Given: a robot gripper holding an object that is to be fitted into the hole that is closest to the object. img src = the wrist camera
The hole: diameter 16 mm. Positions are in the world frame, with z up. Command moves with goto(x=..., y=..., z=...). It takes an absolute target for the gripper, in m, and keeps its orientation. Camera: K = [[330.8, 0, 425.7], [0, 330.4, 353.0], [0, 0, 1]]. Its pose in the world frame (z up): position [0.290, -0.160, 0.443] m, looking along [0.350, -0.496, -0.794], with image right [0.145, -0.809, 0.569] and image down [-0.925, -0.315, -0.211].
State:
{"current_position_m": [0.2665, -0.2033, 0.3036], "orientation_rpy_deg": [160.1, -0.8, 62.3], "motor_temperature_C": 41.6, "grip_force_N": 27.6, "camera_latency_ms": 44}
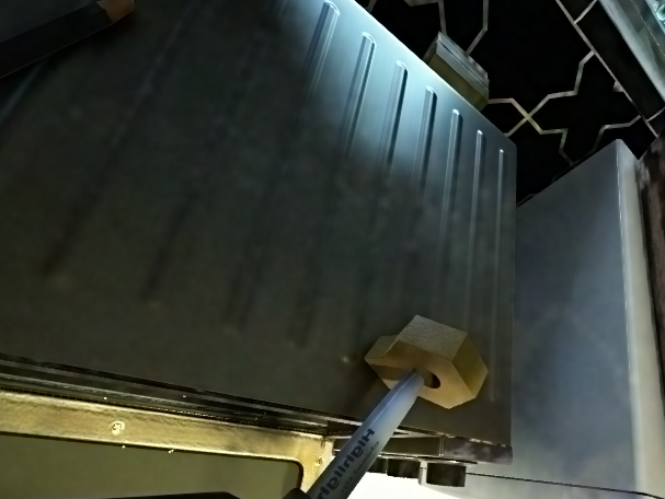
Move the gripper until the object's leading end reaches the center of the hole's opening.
goto(x=0.2666, y=-0.2063, z=0.3073)
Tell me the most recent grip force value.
27.6 N
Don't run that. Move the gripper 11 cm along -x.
goto(x=0.1565, y=-0.2033, z=0.3036)
